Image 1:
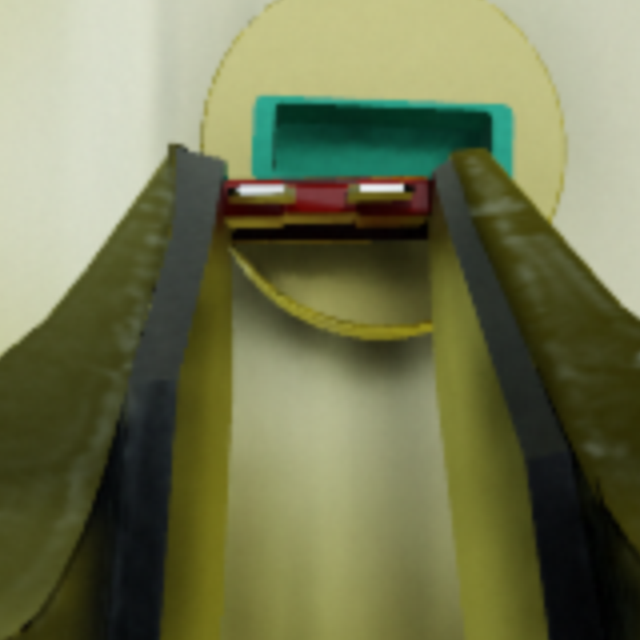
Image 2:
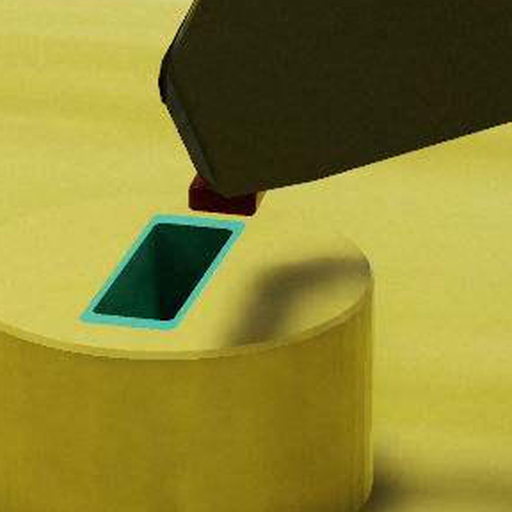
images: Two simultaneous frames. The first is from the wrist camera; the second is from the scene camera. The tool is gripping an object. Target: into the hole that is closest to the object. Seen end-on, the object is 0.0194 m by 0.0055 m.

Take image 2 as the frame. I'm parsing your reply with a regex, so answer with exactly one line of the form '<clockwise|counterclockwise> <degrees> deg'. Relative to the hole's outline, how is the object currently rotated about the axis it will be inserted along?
counterclockwise 3 deg
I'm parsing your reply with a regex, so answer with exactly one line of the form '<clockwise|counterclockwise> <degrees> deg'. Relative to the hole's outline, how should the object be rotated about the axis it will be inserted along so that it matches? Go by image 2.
clockwise 3 deg
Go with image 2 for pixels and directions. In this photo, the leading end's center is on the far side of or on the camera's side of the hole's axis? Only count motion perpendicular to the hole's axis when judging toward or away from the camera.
camera's side
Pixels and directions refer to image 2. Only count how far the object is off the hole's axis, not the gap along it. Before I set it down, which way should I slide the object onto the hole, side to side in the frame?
Left
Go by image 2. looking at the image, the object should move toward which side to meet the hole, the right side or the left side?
the left side
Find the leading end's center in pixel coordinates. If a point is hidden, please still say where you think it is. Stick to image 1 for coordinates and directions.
[318, 211]
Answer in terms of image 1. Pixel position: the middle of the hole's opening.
[382, 142]
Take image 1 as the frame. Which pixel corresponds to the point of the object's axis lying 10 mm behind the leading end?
[319, 200]
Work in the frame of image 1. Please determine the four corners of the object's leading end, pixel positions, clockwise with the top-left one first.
[207, 181], [427, 178], [430, 241], [208, 244]
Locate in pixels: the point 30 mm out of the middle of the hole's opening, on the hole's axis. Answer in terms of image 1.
[395, 83]
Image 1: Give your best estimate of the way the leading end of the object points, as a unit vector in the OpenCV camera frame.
[0.05, 0.25, 0.97]
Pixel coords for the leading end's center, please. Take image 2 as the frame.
[243, 173]
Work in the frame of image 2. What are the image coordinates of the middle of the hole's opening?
[164, 270]
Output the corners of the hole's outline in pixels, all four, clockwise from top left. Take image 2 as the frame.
[156, 222], [235, 229], [172, 321], [90, 313]
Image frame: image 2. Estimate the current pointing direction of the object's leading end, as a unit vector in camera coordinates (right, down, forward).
[-0.01, 0.94, 0.35]
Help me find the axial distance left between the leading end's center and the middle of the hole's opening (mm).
11.7
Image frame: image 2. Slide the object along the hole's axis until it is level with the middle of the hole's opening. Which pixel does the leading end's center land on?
[242, 306]
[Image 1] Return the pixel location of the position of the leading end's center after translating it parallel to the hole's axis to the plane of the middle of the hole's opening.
[318, 225]
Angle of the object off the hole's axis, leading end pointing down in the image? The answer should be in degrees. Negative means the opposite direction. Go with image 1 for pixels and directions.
-2
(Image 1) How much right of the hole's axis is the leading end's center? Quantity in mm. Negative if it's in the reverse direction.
-6.2
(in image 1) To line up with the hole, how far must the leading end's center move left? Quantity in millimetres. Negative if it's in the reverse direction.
-6.2
